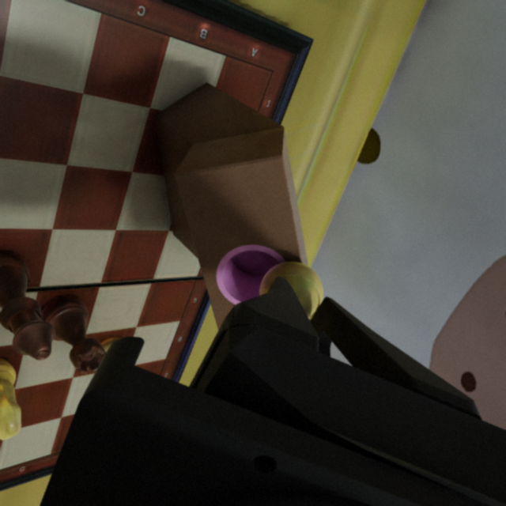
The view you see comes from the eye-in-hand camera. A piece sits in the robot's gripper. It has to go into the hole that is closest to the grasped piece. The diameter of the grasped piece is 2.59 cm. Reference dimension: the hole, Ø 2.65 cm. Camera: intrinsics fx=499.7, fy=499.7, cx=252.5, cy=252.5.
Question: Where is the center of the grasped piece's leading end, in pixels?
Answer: (291, 287)
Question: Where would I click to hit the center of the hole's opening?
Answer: (253, 278)
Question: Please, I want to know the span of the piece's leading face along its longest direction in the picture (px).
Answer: 61 px
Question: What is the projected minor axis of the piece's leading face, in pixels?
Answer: 52 px
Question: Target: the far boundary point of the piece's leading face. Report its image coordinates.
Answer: (289, 312)
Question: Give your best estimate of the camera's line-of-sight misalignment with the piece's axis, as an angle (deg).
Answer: 30°
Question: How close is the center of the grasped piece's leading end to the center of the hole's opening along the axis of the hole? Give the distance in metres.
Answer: 0.003 m
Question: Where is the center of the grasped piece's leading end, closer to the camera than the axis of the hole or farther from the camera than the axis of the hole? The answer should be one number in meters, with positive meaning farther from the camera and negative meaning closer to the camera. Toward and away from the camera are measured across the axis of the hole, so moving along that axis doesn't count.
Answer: 0.001
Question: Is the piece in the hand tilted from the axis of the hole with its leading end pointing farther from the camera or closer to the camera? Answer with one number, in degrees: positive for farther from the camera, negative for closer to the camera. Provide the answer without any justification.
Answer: 2
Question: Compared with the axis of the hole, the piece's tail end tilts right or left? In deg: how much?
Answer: left, 1°
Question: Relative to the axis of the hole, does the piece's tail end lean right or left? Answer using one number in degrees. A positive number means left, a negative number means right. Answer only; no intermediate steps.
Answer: 1
